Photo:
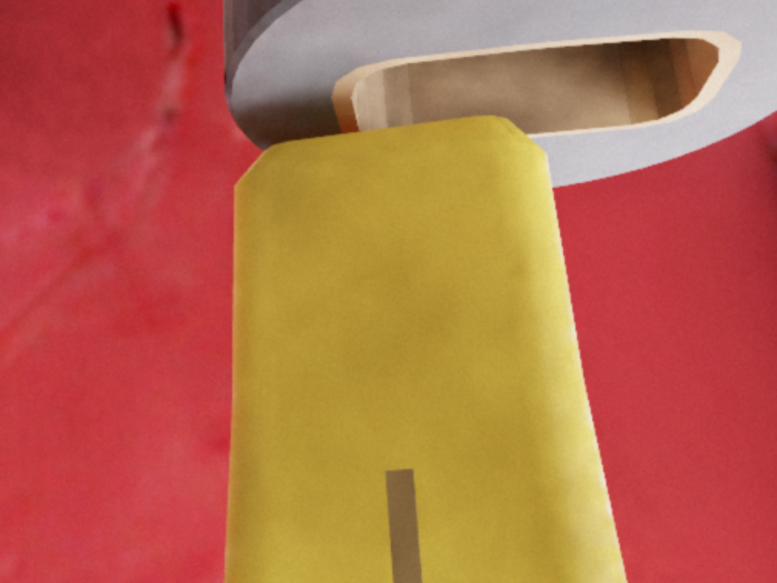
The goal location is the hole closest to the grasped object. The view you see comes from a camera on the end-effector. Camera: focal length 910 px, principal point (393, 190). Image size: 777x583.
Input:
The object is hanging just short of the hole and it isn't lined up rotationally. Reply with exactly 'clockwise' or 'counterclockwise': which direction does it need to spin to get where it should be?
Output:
clockwise
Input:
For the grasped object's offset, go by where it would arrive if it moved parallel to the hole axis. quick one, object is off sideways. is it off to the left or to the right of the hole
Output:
to the left
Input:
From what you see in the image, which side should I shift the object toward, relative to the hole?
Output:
The right
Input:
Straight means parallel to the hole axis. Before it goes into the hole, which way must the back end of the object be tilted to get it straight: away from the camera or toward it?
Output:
The back end must be tilted 3° toward the camera.
